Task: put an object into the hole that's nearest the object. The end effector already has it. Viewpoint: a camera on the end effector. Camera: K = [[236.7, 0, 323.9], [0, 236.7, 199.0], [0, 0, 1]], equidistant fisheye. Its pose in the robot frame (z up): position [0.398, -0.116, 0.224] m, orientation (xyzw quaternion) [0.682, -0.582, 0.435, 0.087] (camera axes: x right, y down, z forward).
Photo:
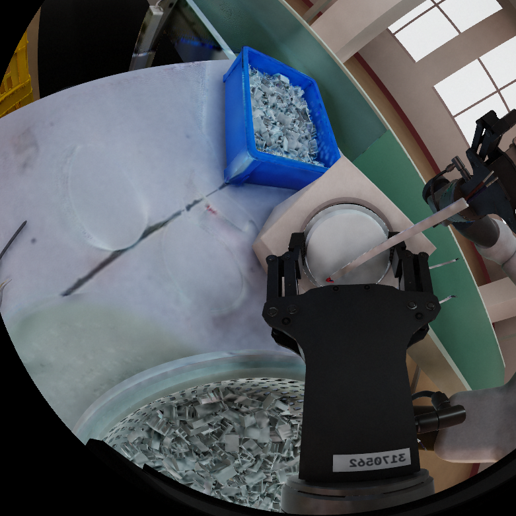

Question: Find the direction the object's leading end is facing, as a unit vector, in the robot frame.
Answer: [0.42, -0.65, -0.63]
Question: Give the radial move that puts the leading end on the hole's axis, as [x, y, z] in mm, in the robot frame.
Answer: [3.0, 1.7, -0.6]
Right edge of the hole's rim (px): (391, 246)
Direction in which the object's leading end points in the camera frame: [0.01, 0.08, 1.00]
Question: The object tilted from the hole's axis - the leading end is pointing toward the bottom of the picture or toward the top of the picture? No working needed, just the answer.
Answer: Up
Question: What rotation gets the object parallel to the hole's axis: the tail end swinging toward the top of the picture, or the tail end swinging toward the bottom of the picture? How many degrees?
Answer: 4 deg up
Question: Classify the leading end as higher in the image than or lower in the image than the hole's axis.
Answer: Lower
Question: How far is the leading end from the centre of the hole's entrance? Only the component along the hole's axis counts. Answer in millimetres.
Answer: Can't tell exactly when looking along the axis: about 0 to 19 mm. A look from the side would help.
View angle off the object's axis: 9 deg
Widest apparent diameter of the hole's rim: 91 px
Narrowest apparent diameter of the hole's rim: 90 px
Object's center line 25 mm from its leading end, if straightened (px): (342, 253)
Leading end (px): (346, 251)
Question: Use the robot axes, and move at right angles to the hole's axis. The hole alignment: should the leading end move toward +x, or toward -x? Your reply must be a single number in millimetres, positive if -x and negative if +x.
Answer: -3.0
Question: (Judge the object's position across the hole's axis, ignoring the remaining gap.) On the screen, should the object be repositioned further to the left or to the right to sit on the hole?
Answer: It should be repositioned further to the left.
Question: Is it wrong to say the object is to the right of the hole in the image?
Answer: No
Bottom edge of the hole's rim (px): (345, 291)
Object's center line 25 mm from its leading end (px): (349, 256)
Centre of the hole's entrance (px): (345, 246)
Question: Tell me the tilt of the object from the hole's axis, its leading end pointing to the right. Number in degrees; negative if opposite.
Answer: -11
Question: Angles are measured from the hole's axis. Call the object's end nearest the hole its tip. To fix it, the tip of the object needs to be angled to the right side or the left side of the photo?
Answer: It needs to be angled to the right side.
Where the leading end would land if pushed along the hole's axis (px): (347, 250)
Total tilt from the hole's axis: 11 deg
